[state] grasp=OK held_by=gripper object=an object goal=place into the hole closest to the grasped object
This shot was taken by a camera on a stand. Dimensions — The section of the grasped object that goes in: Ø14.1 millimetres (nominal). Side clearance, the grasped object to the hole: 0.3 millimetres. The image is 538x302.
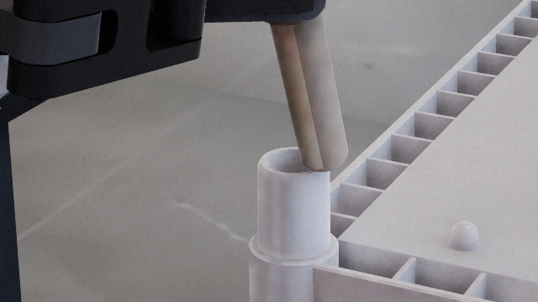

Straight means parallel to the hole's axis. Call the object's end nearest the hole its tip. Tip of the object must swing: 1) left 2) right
1
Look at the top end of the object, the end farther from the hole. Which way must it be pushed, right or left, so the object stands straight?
Right
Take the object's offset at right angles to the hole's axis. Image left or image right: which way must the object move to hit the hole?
Image left
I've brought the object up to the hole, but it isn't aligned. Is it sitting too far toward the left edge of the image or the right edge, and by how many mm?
The right edge, 8.7 mm
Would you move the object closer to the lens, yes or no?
No
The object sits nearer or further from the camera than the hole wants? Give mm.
Nearer, 5.7 mm.
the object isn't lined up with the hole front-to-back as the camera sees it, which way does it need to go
back, away from the camera
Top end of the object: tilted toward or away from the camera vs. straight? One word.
toward
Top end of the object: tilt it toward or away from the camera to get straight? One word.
away
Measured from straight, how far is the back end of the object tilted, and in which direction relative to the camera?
7°, toward the camera
